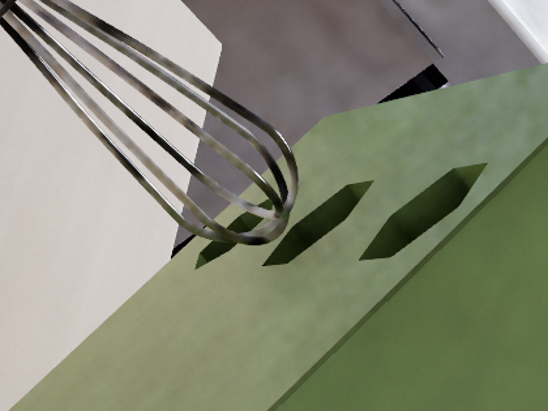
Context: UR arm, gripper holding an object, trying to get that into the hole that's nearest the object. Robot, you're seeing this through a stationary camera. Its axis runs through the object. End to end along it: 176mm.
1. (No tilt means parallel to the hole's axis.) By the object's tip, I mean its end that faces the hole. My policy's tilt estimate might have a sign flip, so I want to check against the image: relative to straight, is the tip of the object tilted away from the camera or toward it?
The tip is tilted away from the camera.

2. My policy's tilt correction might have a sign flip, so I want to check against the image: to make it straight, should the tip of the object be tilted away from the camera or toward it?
The tip should be tilted toward the camera.

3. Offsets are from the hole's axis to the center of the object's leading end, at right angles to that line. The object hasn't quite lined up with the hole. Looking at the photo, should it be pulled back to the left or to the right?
It should be pulled back to the right.

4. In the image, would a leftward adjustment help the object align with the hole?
No

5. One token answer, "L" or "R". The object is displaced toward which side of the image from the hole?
L

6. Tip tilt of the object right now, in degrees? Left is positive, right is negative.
-10°
